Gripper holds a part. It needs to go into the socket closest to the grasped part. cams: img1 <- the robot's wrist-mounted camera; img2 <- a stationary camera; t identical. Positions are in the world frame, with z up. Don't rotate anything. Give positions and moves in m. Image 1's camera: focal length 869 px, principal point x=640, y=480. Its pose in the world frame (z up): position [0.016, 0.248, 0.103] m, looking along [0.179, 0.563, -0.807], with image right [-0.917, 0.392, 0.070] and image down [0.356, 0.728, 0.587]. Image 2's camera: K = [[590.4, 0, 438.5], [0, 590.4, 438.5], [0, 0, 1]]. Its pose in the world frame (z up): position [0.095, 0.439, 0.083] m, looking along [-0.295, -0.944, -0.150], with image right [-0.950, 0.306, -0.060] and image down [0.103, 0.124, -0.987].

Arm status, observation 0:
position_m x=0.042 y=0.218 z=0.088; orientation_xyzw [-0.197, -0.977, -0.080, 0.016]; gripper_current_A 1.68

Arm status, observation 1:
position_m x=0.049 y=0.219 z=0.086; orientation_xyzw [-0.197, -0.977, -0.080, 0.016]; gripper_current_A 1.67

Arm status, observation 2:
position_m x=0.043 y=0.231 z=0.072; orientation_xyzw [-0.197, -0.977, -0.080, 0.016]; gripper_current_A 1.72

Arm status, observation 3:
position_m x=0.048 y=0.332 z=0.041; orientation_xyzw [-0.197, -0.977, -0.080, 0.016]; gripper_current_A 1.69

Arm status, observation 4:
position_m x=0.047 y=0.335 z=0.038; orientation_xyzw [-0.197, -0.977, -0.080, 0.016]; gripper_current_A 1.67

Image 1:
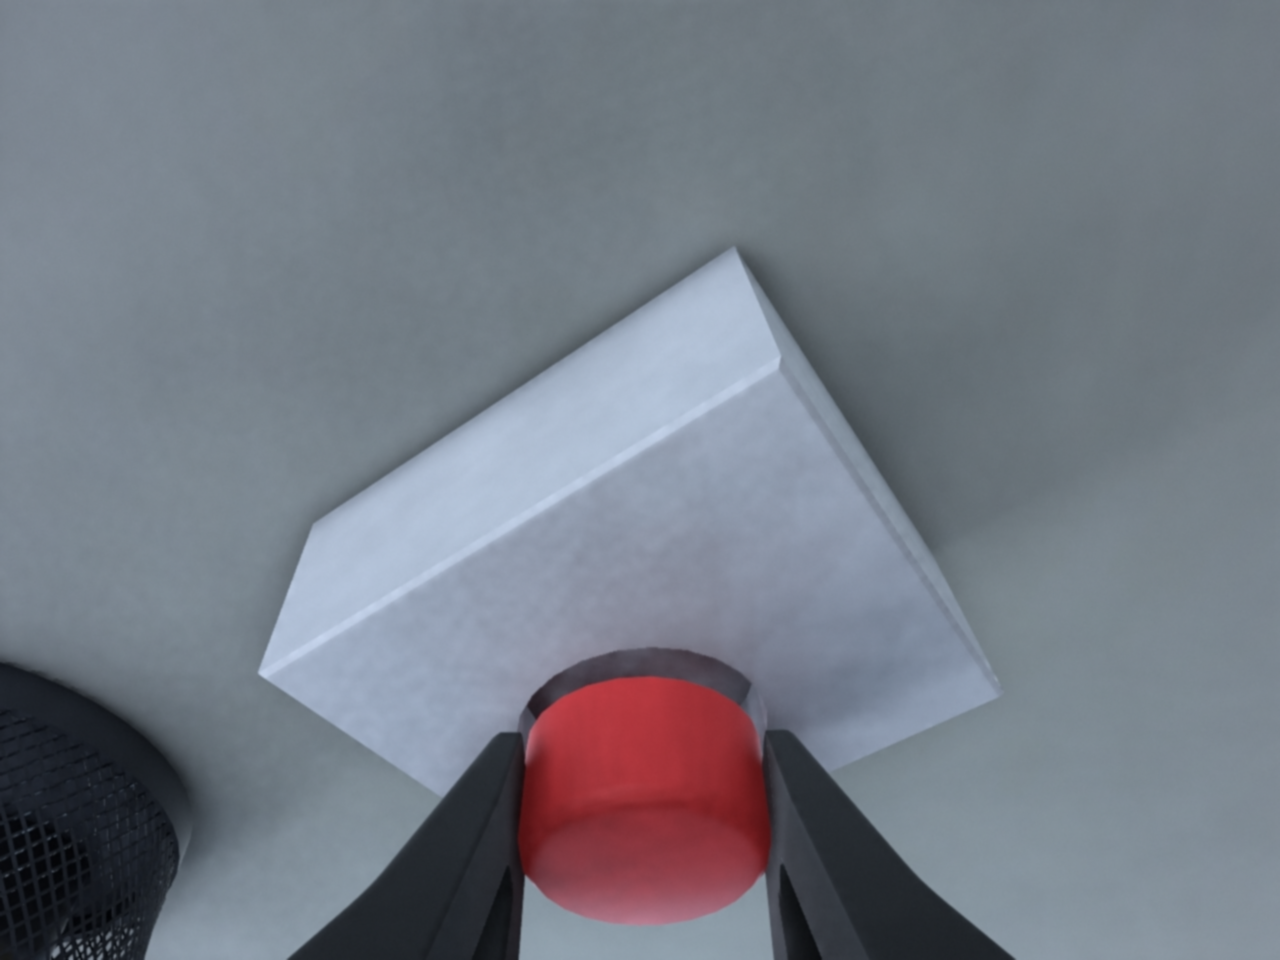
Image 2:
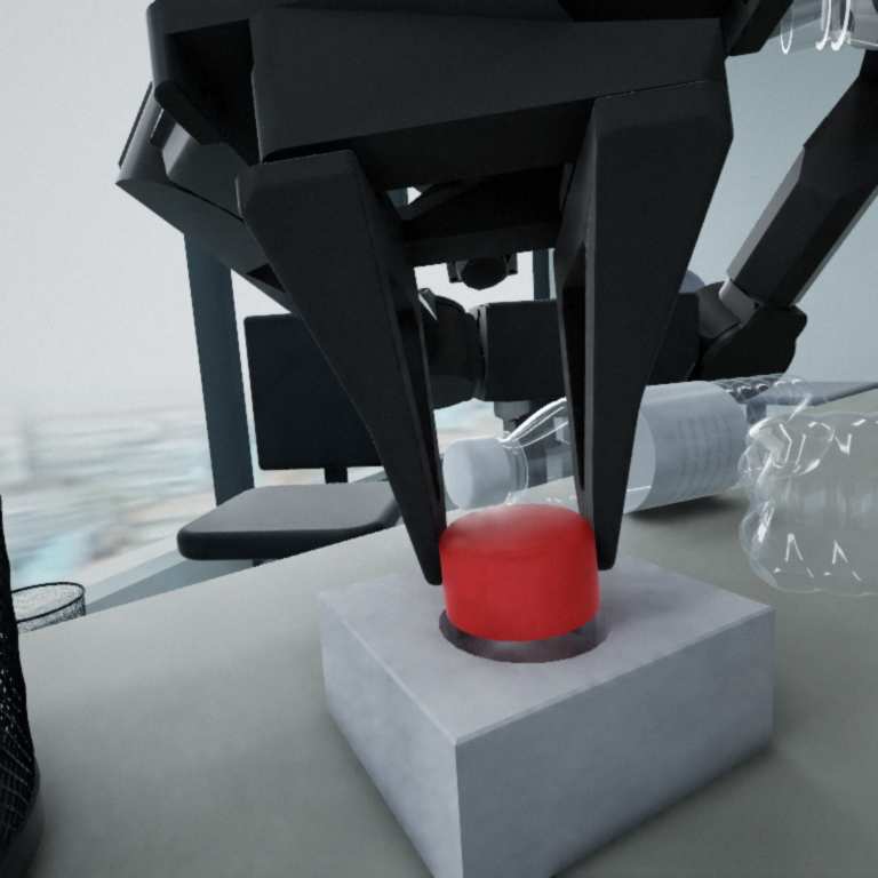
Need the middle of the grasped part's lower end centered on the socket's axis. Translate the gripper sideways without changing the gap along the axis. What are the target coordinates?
x=0.047 y=0.336 z=0.038
